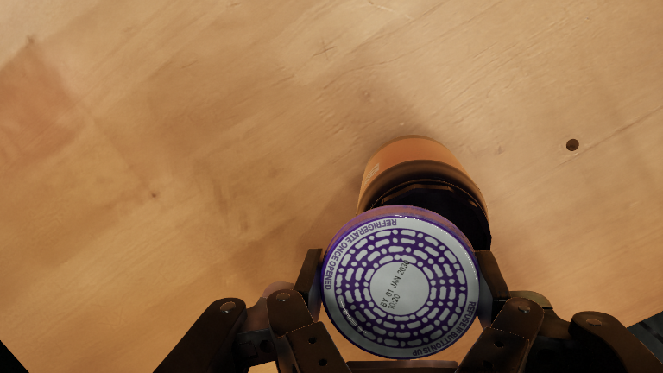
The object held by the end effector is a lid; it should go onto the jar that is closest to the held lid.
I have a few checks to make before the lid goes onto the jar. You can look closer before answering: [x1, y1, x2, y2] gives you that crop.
[250, 33, 590, 373]
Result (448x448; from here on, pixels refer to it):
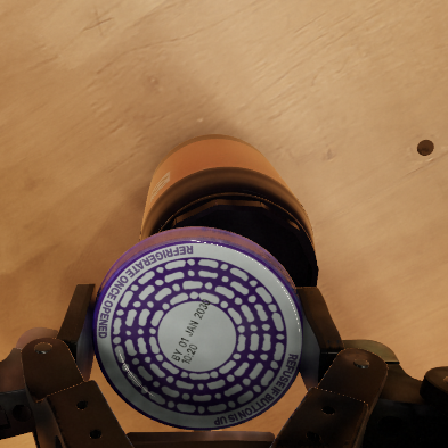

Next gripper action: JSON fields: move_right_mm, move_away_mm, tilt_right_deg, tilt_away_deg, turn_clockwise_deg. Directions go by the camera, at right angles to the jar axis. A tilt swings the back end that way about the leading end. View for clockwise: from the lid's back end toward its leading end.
{"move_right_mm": 14.0, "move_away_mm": -2.8, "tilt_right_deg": 0, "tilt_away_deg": 1, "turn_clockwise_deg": 0}

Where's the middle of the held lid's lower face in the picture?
(196, 325)

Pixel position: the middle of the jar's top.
(232, 283)

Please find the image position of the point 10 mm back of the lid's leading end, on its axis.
(196, 339)

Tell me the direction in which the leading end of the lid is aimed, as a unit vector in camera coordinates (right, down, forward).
[0.13, -0.25, 0.96]

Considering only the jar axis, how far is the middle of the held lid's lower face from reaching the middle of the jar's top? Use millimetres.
24 mm

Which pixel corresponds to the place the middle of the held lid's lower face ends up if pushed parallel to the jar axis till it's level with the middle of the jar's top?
(194, 294)
